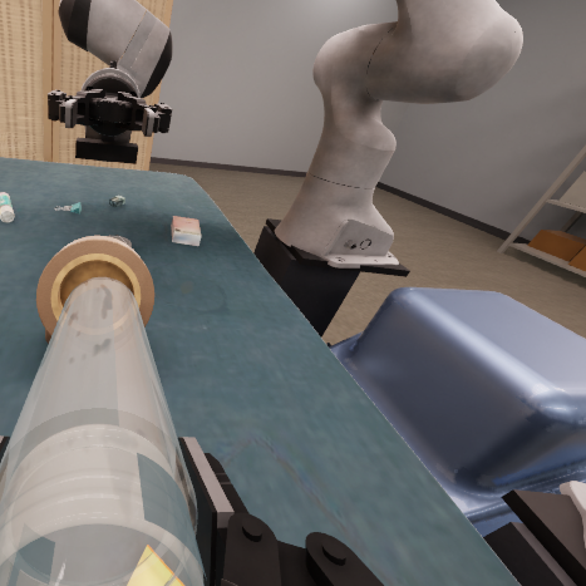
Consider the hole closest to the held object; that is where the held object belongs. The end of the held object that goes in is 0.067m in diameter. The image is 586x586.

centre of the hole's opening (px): (96, 297)
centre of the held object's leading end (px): (101, 312)
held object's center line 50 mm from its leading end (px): (100, 339)
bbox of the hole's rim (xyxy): [57, 260, 134, 334]
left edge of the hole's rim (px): (57, 296)
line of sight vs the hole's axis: 18°
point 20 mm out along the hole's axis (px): (95, 305)
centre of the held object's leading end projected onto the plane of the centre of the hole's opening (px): (101, 310)

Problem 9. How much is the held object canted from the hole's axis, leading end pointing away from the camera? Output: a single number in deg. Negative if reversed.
-1

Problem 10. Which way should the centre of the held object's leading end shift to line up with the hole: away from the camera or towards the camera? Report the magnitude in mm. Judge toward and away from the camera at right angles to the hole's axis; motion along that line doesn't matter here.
towards, 12.2 mm
